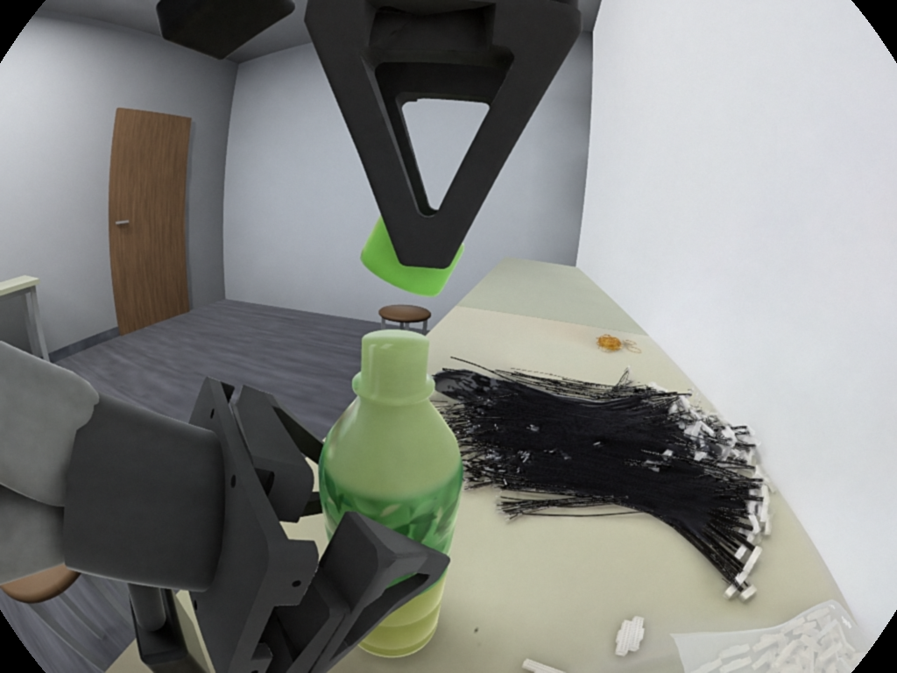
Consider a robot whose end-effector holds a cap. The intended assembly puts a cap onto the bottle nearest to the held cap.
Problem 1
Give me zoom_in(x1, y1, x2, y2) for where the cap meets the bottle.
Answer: zoom_in(360, 240, 510, 390)
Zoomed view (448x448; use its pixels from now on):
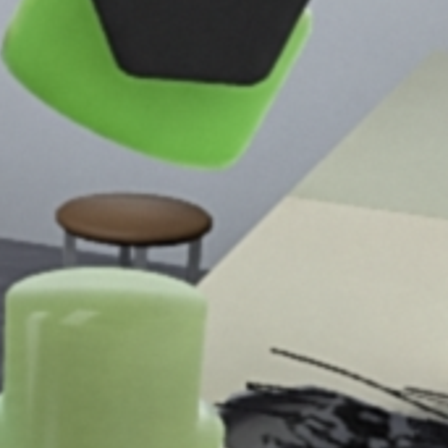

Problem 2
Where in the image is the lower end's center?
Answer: (120, 100)

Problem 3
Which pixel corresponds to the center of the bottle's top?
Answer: (107, 297)

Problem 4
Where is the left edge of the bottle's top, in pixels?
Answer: (5, 293)

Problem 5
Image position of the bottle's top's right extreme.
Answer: (209, 301)

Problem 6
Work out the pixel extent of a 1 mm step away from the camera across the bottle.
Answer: 2.8

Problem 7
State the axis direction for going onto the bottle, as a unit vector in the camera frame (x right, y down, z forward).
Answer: [-0.09, 0.94, 0.32]

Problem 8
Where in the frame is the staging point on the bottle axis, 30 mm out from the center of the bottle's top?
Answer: (120, 44)

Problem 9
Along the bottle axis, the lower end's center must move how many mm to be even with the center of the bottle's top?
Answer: 23.7 mm

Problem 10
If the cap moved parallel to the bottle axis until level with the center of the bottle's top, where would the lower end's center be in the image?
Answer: (110, 298)

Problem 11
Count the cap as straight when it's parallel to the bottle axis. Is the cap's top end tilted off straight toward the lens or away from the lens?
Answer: Toward the lens, 8 degrees.

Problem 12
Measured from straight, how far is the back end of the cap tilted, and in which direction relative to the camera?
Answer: 8°, toward the camera

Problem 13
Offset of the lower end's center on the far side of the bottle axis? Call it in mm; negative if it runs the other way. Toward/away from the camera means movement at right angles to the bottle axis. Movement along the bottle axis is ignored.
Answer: -0.2
